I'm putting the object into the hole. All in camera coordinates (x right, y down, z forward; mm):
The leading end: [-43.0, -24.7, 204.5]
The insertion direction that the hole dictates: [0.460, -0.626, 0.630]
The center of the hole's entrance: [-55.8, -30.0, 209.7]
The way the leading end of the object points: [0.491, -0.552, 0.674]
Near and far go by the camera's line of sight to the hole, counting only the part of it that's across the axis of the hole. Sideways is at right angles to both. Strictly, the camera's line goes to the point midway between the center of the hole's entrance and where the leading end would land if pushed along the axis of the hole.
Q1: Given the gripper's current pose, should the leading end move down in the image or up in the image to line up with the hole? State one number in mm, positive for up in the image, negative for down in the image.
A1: 10.8
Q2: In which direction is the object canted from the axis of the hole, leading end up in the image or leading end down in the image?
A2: down
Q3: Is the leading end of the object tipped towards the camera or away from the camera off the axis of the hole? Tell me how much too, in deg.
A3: away, 2.0°
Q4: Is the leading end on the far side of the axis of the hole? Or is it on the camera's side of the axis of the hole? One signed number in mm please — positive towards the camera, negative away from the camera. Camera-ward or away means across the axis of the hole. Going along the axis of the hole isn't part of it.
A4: 10.1
